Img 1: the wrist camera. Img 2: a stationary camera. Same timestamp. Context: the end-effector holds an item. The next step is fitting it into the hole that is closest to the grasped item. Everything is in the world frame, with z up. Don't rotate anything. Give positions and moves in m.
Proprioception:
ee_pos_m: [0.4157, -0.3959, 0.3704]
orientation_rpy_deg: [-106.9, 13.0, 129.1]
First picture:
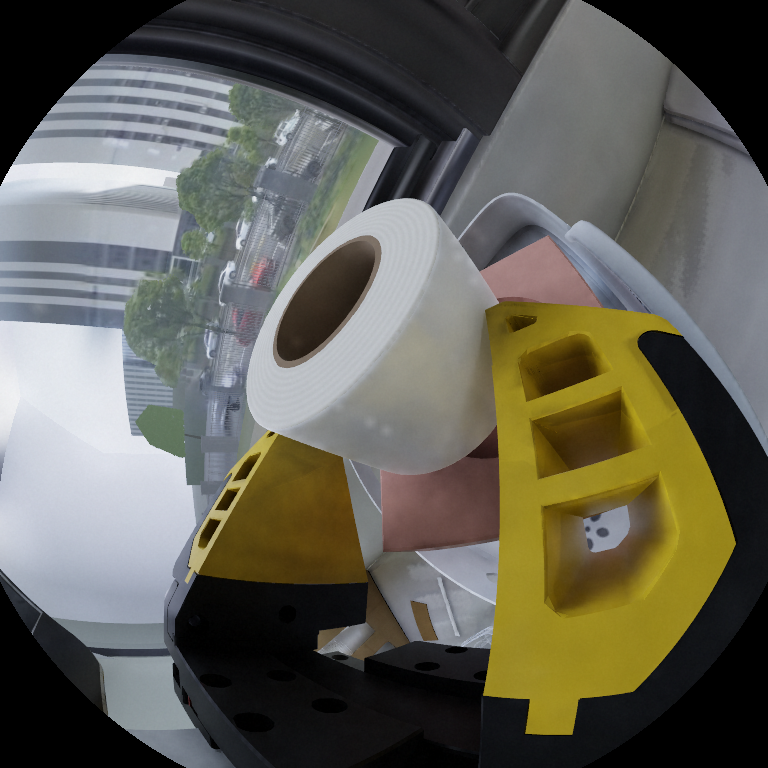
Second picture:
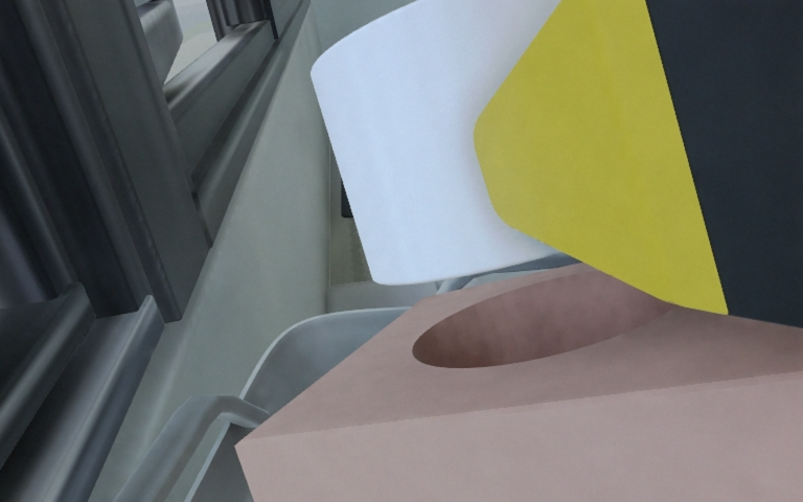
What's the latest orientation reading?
[-106.9, 13.0, 129.1]
